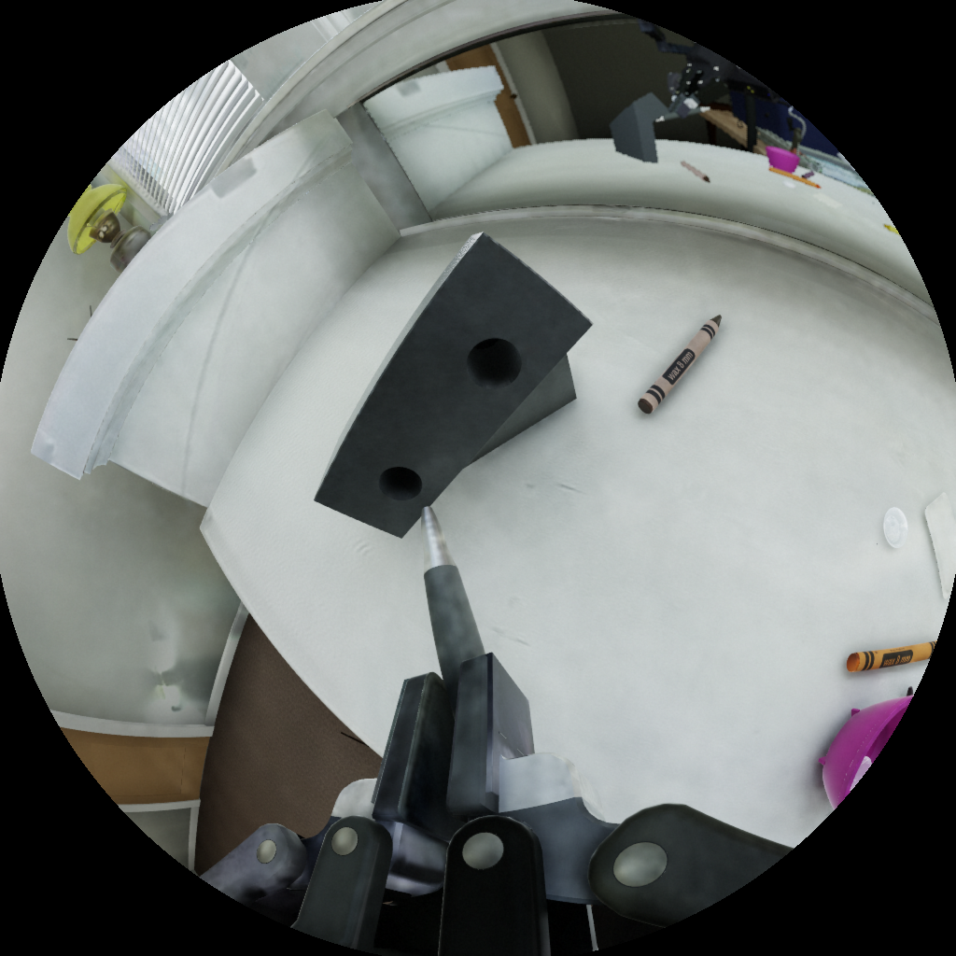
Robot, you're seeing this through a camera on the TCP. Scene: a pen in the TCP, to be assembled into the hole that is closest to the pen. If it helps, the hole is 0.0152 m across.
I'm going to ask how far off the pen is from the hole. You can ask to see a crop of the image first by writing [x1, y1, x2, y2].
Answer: [290, 410, 510, 630]
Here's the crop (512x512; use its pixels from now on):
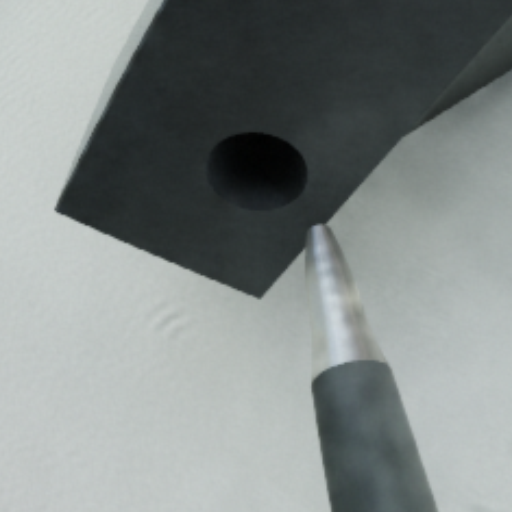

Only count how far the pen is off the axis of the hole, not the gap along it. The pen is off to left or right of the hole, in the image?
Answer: Right

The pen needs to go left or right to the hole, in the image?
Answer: Left

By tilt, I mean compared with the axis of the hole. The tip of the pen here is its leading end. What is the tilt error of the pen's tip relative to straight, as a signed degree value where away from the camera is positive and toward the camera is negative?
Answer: -5.3°

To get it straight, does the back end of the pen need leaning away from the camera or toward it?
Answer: Toward the camera

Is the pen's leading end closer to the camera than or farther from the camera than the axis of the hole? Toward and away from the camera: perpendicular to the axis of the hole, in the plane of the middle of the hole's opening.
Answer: farther

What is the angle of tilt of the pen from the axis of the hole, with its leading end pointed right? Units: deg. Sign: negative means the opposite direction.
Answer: -11.4

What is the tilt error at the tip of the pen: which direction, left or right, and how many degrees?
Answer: Left, 11.4°

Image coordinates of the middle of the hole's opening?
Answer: [256, 173]

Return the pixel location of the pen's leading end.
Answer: [318, 230]

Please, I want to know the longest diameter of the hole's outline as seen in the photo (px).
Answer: 103

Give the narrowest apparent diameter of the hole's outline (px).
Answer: 77

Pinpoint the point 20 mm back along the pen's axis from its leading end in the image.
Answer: [346, 354]

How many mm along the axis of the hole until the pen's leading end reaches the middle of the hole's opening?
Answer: 9.8 mm

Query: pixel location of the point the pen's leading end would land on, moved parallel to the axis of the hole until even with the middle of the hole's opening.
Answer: [320, 183]

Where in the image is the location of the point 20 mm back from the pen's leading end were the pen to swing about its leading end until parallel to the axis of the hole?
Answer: [315, 347]
